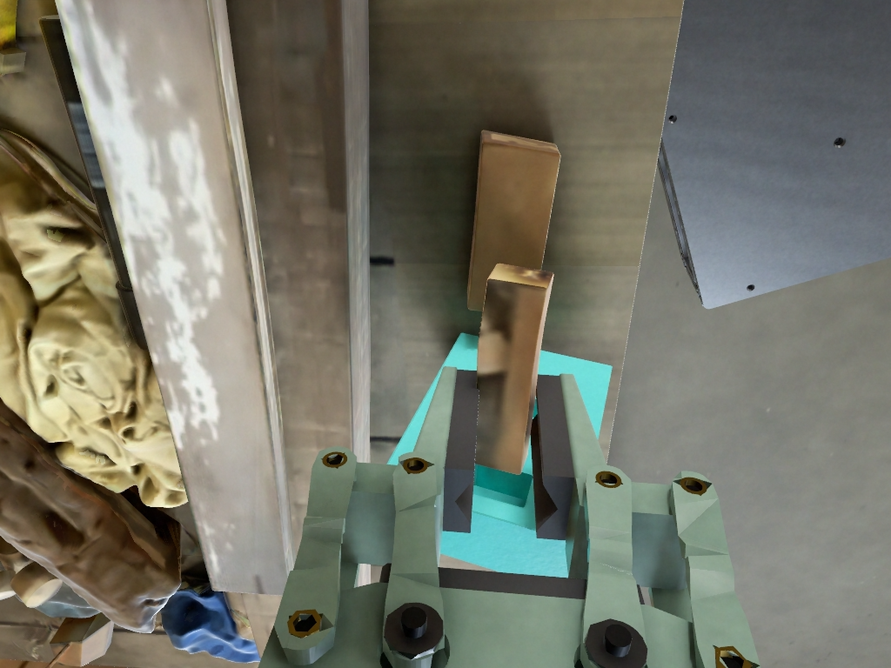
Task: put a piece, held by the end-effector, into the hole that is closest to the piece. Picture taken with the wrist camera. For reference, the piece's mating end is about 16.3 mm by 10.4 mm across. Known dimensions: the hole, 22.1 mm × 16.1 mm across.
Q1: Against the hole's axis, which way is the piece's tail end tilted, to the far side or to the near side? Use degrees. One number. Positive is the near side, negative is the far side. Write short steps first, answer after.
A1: Leading end at (501, 460)
50 mm back along its center line: (512, 339)
If it were straight, that would be at (516, 339)
The difference has a component of 0.3 px to the far side
At about 1.96 px/mm, that's 0.3 / 1.96 = 0.2 mm
Its tail end leans asin(0.2 / 50) = 0° that way
So: 0
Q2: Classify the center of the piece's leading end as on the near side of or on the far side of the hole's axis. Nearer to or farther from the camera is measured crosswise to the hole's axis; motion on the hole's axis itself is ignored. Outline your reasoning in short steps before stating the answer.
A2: Leading end at (501, 460), hole at (498, 482)
Gap along the axis ≈ 13.8 mm
Pushed straight in, it lands at (497, 488)
Its miss has a component of 5.9 px to the near side
Scale that way ≈ 2.16 px/mm
Offset = 5.9 / 2.16 = 2.7 mm
So: Near side
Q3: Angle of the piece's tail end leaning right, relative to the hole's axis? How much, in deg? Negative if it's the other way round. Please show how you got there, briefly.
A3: Leading end at (501, 460)
50 mm back along its center line: (512, 339)
If it were straight, that would be at (516, 339)
The difference has a component of 4.0 px left
At about 3.44 px/mm, that's 4.0 / 3.44 = 1.2 mm
Its tail end leans asin(1.2 / 50) = 1° that way, so its leading end points right
So: -1
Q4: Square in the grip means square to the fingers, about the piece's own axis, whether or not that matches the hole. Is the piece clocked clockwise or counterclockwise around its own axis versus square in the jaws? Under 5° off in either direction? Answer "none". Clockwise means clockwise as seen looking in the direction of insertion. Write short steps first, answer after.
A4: Across its leading end, its midline runs from (478, 454) to (524, 467)
Square in the fingers, that would run from (477, 458) to (525, 462)
So it's rolled about 16° clockwise
So: Clockwise
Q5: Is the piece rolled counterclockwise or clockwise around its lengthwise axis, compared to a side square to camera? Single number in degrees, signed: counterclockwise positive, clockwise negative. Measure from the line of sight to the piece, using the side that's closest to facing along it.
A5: -13
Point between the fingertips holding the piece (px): (505, 403)
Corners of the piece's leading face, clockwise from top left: (483, 444), (528, 456), (520, 477), (473, 464)
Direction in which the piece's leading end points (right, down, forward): [-0.01, 0.82, 0.57]
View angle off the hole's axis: 42°
